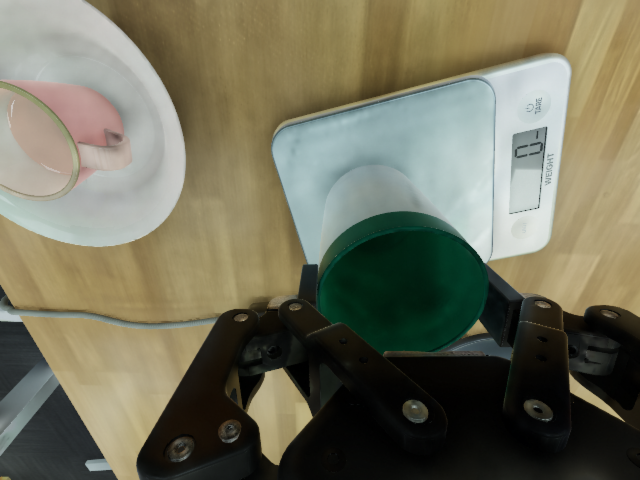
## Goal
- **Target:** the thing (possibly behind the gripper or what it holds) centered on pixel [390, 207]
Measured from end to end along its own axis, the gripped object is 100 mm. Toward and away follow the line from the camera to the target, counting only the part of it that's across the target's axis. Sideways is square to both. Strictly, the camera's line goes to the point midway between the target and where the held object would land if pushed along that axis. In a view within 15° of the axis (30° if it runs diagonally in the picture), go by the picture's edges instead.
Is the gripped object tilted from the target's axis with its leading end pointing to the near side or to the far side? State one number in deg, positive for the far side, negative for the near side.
0
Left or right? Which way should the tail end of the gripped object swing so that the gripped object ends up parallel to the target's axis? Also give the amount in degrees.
left, 1°
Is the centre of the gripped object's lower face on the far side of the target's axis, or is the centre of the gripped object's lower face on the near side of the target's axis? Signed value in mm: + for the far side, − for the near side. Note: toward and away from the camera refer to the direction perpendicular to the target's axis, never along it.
-12.0
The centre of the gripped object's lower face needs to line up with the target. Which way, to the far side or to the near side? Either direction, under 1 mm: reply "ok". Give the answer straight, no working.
far side
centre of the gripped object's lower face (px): (370, 208)
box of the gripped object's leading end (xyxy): [325, 164, 416, 247]
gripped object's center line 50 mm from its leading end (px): (382, 245)
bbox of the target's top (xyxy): [263, 70, 497, 300]
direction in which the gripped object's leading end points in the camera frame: [0.00, -0.49, 0.87]
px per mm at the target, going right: 1.4
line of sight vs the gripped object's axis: 26°
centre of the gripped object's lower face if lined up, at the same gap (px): (394, 216)
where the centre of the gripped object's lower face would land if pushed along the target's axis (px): (368, 200)
